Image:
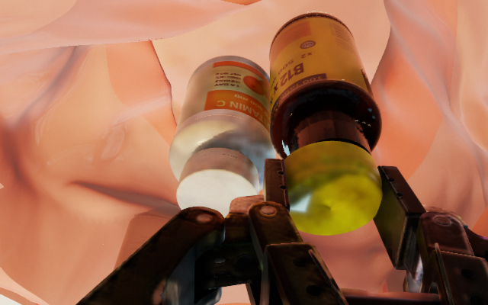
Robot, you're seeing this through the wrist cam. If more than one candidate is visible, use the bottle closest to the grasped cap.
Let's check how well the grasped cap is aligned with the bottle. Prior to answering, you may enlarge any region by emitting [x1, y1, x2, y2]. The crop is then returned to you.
[230, 90, 400, 260]
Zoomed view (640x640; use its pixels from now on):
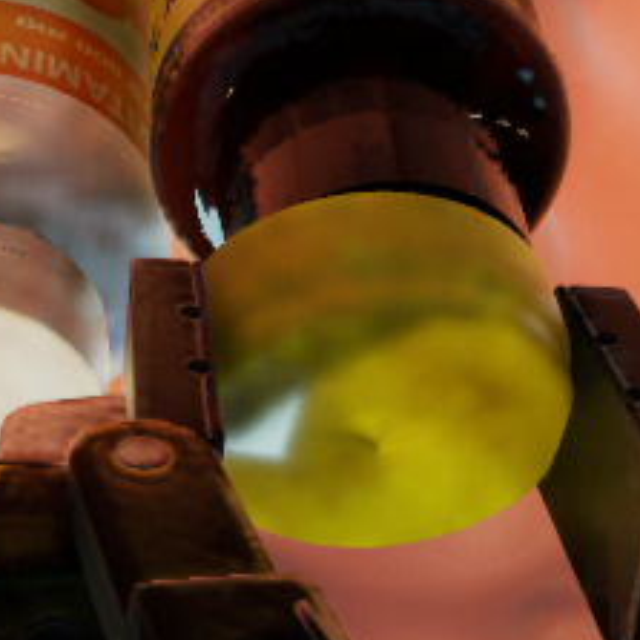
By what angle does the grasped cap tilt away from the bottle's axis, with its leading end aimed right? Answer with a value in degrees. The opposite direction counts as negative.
0
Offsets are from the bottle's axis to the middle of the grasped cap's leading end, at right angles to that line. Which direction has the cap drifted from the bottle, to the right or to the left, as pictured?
It has drifted to the left.
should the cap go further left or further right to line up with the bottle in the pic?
further right
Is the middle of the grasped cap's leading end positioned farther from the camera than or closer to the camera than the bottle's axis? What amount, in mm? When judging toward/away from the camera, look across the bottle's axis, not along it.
0.7 mm farther
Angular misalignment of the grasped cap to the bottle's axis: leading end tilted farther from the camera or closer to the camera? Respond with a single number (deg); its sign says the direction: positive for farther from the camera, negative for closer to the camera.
-4
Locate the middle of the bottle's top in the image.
[383, 302]
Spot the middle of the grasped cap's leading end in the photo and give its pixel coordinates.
[360, 331]
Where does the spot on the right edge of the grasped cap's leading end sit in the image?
[554, 303]
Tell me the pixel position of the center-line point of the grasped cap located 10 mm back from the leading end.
[371, 403]
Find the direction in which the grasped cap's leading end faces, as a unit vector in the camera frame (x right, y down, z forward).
[0.03, -0.69, 0.72]
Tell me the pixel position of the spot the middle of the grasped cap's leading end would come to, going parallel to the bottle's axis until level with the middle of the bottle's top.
[357, 311]
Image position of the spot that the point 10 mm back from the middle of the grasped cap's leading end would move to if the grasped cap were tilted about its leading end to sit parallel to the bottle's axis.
[370, 398]
